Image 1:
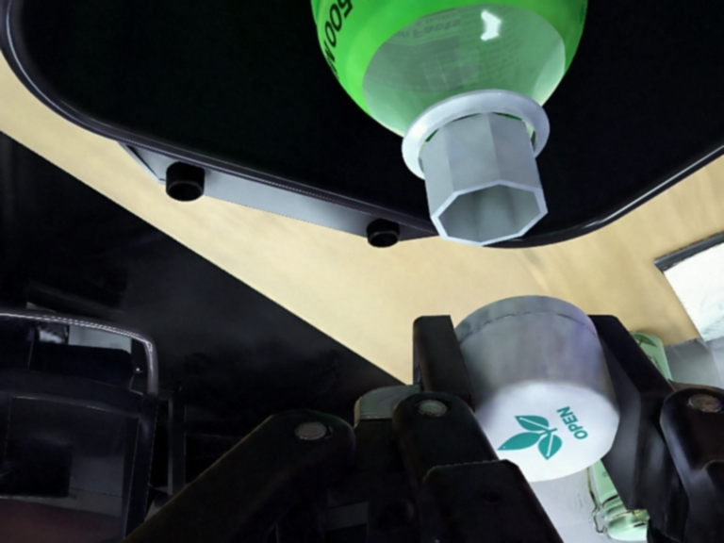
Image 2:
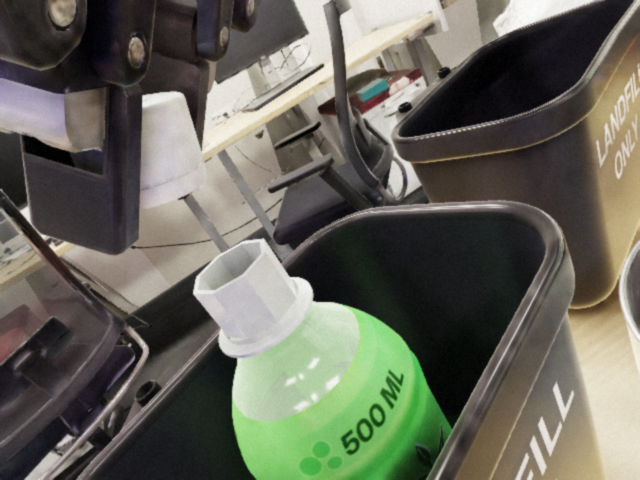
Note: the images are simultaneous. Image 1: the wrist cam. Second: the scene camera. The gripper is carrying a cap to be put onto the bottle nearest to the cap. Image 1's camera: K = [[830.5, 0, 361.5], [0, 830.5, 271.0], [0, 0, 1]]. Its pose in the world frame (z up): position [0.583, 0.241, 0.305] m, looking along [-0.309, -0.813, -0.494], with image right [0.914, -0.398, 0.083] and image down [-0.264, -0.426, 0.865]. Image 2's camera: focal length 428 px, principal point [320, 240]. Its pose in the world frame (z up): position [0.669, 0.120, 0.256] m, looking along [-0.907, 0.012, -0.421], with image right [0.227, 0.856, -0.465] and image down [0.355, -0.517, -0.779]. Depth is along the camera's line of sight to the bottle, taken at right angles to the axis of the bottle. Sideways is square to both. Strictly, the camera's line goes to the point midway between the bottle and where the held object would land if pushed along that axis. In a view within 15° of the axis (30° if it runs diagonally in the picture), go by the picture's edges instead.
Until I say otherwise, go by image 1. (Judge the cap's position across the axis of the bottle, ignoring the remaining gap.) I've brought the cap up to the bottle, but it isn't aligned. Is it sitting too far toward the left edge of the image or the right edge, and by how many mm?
The right edge, 0.9 mm

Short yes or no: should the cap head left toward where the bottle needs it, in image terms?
Yes

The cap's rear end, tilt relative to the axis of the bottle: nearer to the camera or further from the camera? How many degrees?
19° nearer

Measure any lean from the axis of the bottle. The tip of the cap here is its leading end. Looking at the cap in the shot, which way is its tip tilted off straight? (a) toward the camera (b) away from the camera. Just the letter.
b

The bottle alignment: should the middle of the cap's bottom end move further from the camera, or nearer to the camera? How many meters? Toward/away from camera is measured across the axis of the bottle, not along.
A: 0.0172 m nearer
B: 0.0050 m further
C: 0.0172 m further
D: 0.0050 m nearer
D
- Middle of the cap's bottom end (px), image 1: [519, 349]
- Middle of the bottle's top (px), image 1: [489, 215]
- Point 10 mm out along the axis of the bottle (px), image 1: [497, 256]
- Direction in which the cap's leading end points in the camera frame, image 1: [-0.01, -0.66, 0.75]
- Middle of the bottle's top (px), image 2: [229, 265]
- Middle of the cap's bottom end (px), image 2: [149, 189]
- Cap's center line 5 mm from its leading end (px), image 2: [142, 170]
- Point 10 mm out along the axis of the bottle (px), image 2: [208, 237]
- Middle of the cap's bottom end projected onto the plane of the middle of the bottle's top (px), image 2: [213, 274]
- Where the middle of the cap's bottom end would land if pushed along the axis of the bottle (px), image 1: [495, 226]

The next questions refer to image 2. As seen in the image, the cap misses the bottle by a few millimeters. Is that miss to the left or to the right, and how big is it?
To the left, 4.9 mm

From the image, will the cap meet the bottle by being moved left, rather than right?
No
